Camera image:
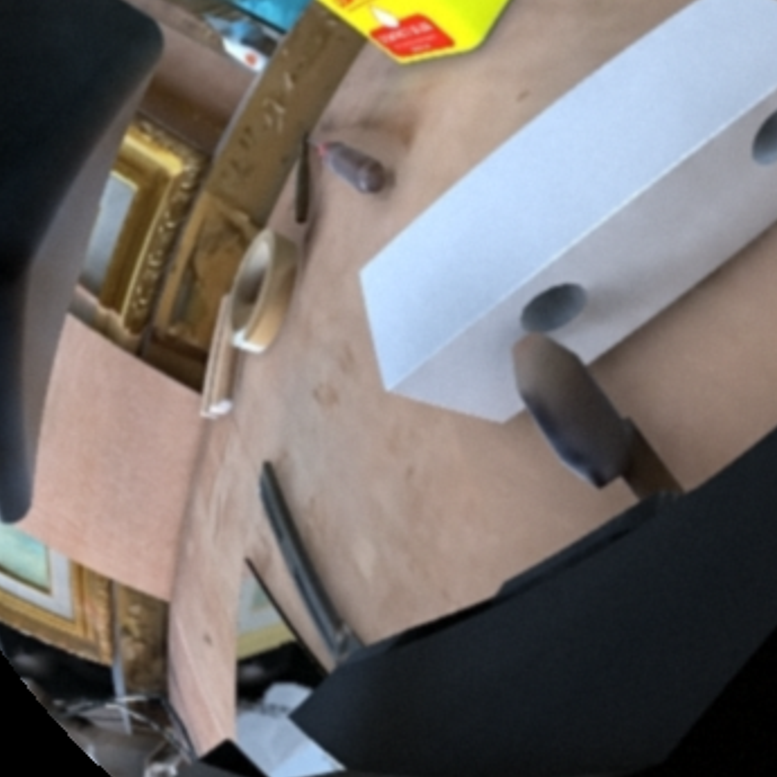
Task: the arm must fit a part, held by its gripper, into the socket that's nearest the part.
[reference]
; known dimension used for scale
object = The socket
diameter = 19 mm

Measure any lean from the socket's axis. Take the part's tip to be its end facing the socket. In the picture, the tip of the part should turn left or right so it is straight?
right

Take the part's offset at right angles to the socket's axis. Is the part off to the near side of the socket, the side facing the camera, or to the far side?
far

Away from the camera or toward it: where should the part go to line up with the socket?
Toward it

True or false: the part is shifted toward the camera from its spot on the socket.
False

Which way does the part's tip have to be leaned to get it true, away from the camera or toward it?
Away

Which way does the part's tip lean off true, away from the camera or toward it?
Toward

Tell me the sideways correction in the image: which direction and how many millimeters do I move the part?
Right, 10 mm
